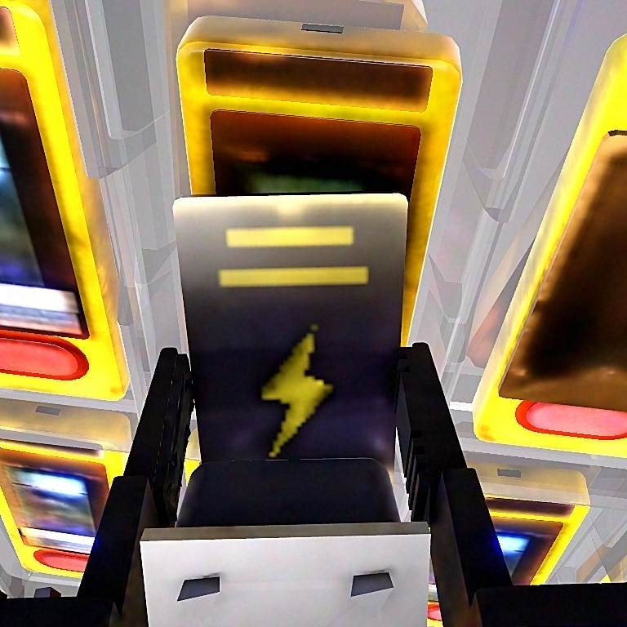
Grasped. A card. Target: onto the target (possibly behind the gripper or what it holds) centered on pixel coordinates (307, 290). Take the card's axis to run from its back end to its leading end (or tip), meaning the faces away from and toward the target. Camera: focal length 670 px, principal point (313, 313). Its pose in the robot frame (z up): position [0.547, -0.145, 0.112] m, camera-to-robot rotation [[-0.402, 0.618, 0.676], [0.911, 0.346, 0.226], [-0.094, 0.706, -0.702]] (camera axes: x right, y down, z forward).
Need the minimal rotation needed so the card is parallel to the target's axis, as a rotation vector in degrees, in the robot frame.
[-1, 19, 0]
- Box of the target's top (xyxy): [172, 38, 467, 440]
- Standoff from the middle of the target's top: 28.6 mm
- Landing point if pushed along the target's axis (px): (308, 292)

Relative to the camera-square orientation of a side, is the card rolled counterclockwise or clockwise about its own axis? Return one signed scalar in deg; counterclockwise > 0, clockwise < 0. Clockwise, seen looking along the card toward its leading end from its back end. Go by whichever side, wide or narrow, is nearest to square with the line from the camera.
2

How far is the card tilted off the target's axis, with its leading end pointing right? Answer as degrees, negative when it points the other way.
-4

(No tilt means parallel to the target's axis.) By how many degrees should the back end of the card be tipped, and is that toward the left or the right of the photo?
4°, toward the left.
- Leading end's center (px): (295, 375)

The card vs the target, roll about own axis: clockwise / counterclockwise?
Counterclockwise

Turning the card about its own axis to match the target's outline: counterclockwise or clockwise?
Clockwise

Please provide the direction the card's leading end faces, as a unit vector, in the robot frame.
[0.33, 0.03, -0.94]

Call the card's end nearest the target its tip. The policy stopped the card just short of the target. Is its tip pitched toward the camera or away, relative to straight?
Its tip is pitched away from the camera.

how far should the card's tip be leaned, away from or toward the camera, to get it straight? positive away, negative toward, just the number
-19°
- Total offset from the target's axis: 0.4 mm
